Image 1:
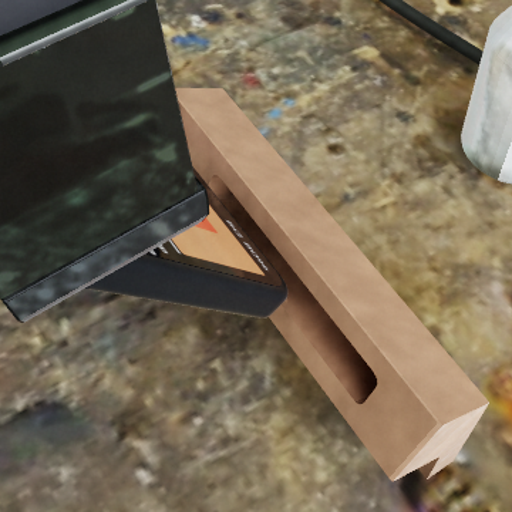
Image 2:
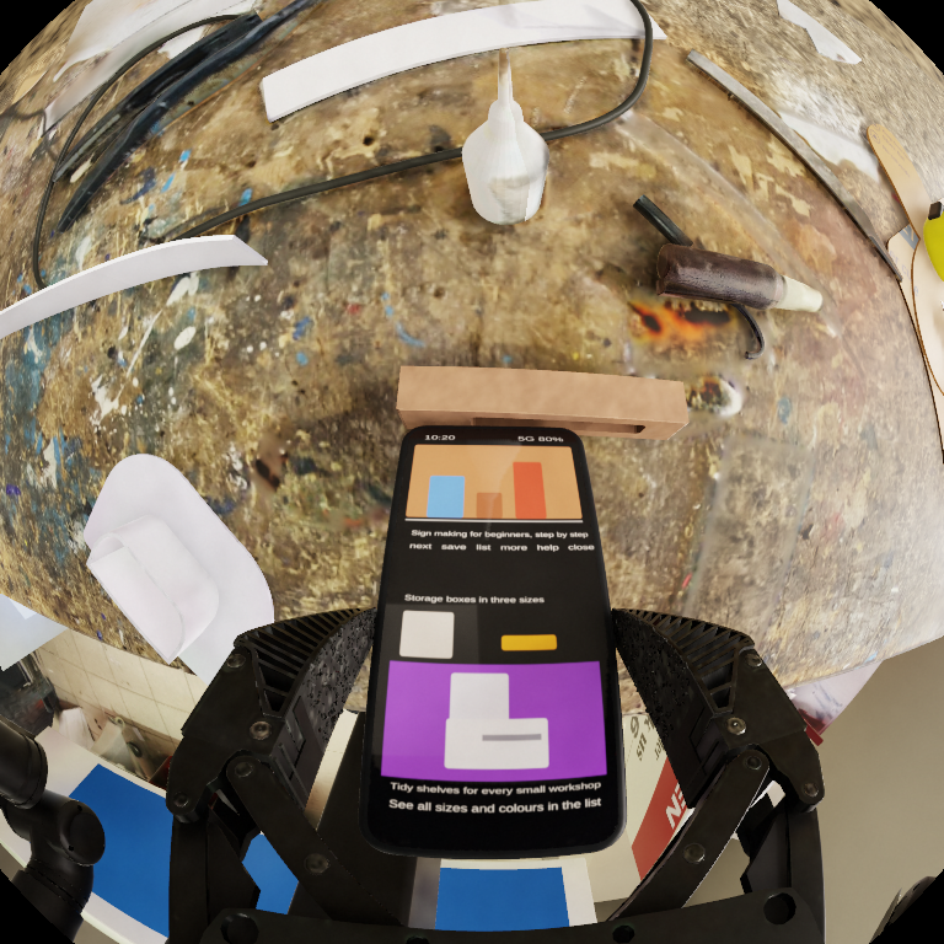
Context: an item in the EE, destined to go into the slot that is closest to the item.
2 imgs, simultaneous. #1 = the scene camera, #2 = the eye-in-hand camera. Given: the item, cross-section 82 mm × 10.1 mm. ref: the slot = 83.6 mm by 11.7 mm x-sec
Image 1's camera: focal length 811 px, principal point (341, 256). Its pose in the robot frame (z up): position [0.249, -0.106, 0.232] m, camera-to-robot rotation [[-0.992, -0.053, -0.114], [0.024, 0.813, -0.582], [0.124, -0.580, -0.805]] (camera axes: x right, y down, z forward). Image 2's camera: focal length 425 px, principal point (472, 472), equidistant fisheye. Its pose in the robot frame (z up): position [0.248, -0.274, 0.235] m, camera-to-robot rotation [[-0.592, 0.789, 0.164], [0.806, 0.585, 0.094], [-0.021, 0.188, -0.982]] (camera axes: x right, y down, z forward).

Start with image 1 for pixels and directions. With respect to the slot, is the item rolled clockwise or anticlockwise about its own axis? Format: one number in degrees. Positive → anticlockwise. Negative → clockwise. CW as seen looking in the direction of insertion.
0.4
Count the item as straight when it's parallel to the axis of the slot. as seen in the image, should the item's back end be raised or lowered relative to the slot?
it should be lowered.
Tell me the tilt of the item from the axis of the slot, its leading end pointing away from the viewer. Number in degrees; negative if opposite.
19.6
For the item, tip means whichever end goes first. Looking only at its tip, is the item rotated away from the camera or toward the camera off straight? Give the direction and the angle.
Away from the camera, 19.6°
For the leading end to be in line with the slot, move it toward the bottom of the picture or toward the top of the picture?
Down
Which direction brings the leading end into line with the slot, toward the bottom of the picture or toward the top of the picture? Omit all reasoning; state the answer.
Down
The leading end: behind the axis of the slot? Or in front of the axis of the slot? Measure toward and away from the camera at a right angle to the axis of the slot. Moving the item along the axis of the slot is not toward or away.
Behind
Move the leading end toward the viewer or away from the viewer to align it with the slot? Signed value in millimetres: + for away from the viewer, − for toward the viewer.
-22
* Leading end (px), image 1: (213, 213)
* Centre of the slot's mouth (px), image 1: (283, 282)
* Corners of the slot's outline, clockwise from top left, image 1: (214, 170), (380, 381), (359, 408), (201, 199)
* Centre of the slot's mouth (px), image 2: (560, 425)
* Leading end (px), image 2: (492, 431)
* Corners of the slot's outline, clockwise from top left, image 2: (470, 416), (647, 425), (638, 433), (470, 426)
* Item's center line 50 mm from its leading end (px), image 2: (494, 524)
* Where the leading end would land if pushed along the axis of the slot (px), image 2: (492, 423)
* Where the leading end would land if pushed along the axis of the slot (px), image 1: (223, 212)
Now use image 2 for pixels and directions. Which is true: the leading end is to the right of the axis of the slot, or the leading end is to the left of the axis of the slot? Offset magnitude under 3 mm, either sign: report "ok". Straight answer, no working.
Left
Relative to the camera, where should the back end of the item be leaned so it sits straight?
Away from the camera
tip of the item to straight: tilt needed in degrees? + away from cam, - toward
-23.8°
